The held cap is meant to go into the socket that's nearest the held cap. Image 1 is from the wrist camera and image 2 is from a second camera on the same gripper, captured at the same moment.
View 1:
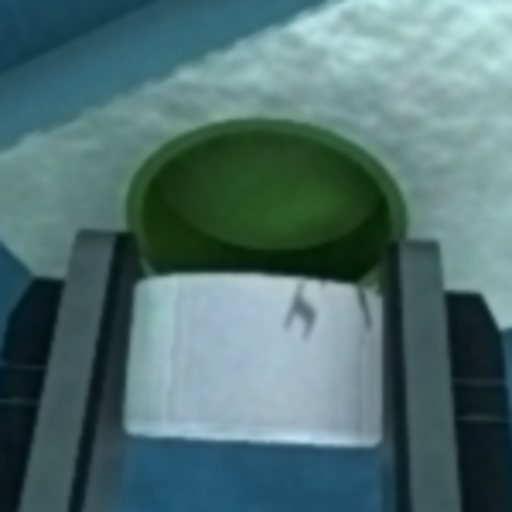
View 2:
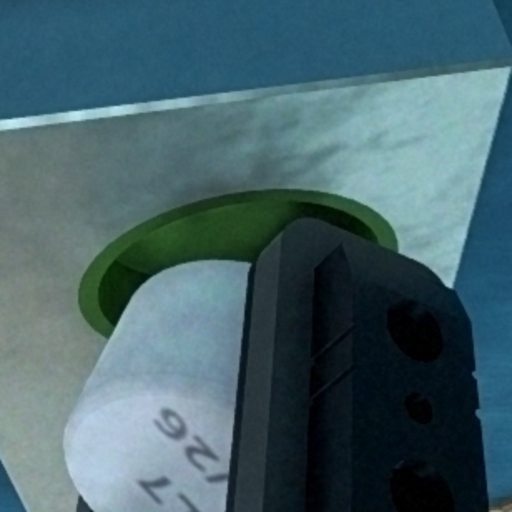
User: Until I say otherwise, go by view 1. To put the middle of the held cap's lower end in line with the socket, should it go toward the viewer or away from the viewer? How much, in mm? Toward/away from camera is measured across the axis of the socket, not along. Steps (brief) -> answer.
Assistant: View 1: leading end at [259, 292], socket at [265, 224]
View 2: leading end at [253, 364], socket at [243, 281]
Let g be the gap along the axis, d the offset away from view 1's camera, and s the offset to the right in view 1
s ≈ -0.1 mm
In view 1 it looks 8.6 mm out along the axis: 0.74 g + 0.67 d = 8.6
In view 2 it looks 9.5 mm out along the axis: 0.88 g - 0.3 d + 0.38 s = 9.5
Solving: g = 11.1 mm, d = 0.6 mm
Final answer: toward, 0.6 mm
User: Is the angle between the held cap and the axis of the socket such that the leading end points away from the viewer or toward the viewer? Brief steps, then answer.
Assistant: If it were straight, the held cap would be seen about 52° from end-on
It's seen about 83° from end-on
Its back end leans 83 - 52 = 31° away from the viewer, so its leading end points toward the viewer
Final answer: toward
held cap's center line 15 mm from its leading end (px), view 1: [252, 419]
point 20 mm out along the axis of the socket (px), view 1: [255, 349]
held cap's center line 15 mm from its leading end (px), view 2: [208, 472]
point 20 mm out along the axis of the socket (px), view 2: [269, 439]
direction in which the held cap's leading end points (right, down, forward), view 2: [0.23, -0.51, 0.83]
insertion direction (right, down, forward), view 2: [-0.22, -0.74, 0.63]
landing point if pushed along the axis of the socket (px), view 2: [240, 280]
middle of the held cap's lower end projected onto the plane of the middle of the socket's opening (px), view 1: [264, 226]
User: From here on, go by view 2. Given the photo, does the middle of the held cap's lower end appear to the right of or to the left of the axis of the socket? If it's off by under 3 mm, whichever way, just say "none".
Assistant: none
